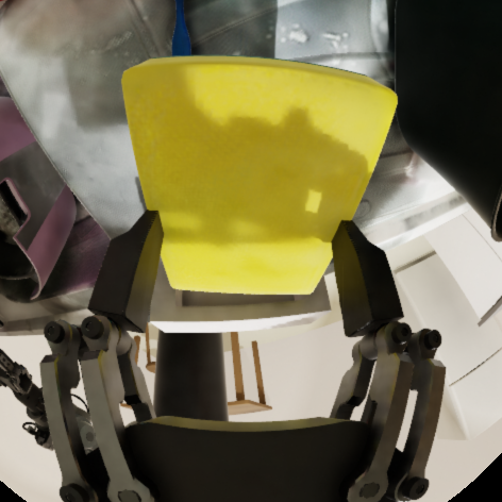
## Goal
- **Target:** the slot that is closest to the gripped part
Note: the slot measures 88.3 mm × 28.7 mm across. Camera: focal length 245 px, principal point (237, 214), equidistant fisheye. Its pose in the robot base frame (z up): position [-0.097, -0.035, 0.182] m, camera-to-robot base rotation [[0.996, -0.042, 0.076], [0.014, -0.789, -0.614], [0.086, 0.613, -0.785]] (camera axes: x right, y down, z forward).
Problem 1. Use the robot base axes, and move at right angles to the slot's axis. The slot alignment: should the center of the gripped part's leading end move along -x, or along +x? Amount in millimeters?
1.1 mm +x
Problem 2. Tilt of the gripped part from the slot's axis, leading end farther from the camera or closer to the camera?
closer
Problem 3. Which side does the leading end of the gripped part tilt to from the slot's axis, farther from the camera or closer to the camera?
closer
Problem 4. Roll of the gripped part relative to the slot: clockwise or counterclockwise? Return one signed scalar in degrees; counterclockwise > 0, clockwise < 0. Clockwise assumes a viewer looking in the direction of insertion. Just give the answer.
-6
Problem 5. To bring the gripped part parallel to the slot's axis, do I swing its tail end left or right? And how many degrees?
3° right
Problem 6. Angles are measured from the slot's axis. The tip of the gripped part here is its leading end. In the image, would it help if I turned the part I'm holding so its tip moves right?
No
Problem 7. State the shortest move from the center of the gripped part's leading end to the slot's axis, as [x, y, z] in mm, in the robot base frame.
[1.1, 0.4, -1.6]
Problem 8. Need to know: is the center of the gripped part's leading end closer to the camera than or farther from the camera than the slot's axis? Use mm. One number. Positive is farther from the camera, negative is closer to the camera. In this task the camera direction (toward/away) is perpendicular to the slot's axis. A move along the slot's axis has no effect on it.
-1.9
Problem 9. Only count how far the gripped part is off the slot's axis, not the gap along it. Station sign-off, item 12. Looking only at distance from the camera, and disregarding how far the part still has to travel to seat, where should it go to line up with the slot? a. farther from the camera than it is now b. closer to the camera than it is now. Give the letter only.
a
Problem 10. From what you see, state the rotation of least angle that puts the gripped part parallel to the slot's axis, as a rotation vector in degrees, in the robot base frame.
[11, 0, 0]
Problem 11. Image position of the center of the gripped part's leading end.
(242, 277)
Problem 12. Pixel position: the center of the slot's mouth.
(241, 284)
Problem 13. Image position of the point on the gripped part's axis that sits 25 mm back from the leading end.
(245, 252)
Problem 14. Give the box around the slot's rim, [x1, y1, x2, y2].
[175, 261, 308, 306]
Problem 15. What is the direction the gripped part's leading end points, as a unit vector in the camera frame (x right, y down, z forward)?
[-0.04, 0.72, 0.69]
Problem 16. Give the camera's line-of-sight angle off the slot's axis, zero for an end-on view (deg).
20
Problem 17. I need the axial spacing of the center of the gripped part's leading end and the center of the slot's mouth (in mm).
16.8
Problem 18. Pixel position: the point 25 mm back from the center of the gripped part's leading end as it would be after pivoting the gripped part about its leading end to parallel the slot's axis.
(246, 260)
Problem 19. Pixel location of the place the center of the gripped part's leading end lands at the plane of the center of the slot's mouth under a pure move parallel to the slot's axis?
(240, 286)
